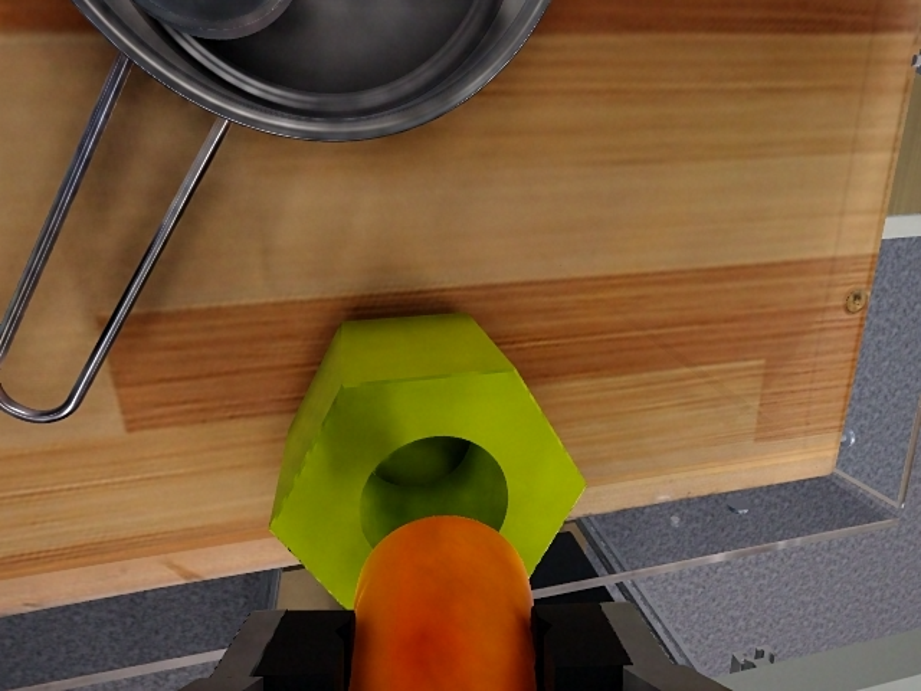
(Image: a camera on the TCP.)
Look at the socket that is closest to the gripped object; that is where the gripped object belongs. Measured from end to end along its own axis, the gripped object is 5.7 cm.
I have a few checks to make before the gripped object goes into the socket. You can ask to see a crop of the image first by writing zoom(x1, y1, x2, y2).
zoom(210, 291, 610, 691)
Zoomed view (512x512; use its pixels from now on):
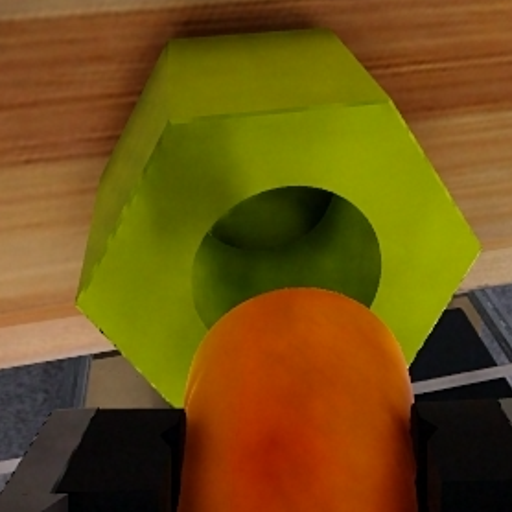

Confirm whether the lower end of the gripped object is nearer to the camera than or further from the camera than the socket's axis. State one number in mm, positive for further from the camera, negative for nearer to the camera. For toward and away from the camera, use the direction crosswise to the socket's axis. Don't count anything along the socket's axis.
+5.0

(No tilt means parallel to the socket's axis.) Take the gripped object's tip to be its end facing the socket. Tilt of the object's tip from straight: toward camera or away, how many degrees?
Away, 8.5°

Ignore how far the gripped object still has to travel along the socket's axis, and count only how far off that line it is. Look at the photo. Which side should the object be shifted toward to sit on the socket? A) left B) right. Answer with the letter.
B

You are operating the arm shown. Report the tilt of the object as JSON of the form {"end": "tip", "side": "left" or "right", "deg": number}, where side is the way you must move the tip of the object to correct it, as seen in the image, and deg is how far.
{"end": "tip", "side": "left", "deg": 7.9}

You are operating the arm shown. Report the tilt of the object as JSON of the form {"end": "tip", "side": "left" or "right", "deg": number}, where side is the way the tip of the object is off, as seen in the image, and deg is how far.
{"end": "tip", "side": "right", "deg": 7.9}

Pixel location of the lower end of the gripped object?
(301, 390)

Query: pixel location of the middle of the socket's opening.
(290, 277)

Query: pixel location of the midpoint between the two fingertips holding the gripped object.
(299, 454)

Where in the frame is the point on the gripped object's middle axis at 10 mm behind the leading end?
(302, 441)

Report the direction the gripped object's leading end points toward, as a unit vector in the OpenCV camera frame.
[-0.04, -0.20, 0.98]

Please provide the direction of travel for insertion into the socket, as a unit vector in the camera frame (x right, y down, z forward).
[-0.20, -0.30, 0.93]

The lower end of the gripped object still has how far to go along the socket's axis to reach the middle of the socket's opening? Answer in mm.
18.8 mm

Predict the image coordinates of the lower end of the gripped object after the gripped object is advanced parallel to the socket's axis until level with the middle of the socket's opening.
(280, 306)
